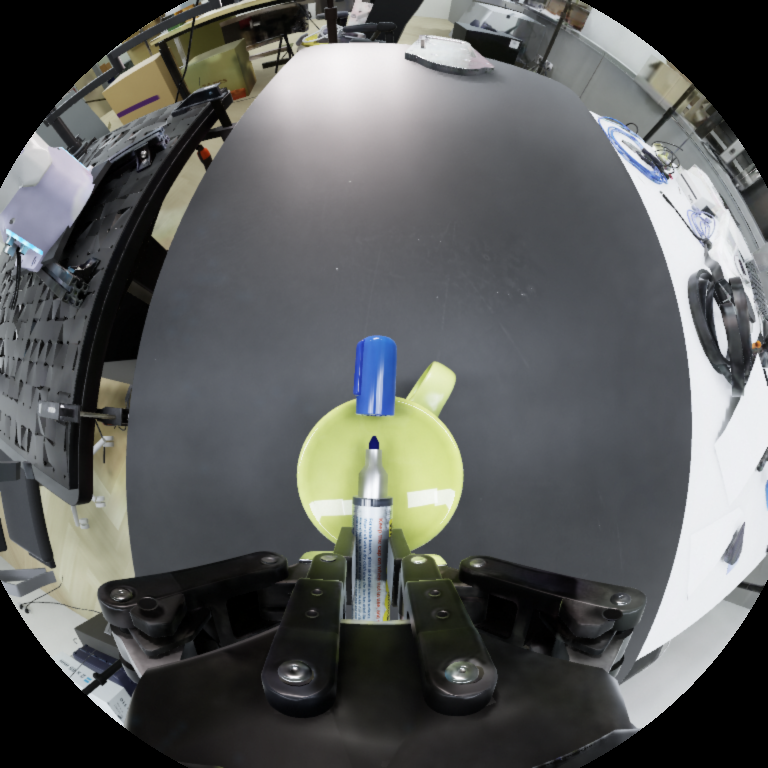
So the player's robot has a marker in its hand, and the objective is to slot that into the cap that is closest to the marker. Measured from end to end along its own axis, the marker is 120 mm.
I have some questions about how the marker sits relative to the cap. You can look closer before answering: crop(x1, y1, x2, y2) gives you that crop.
crop(310, 390, 410, 490)
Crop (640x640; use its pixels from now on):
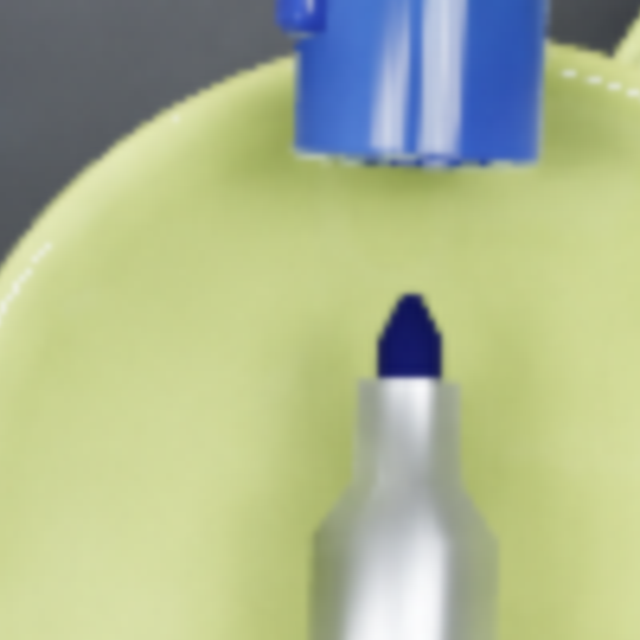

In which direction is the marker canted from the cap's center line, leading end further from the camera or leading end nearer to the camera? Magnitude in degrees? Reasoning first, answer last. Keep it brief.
If it were straight, the marker would be seen about 91° from end-on
It's seen about 85° from end-on
Its rear end leans 91 - 85 = 6° nearer to the camera, so its leading end points further from the camera
So: 6° further

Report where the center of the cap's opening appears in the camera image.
(416, 162)

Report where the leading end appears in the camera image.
(411, 291)

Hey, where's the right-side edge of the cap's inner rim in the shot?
(509, 166)

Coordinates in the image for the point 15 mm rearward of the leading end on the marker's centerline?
(406, 506)

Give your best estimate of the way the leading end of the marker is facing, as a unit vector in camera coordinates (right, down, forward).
[0.02, -0.96, 0.26]

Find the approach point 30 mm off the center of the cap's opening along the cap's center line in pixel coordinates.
(397, 581)

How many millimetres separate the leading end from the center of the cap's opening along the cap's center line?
9.2 mm

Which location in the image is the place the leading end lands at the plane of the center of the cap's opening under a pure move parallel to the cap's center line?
(417, 161)

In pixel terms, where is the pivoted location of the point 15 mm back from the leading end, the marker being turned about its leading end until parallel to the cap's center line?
(402, 504)
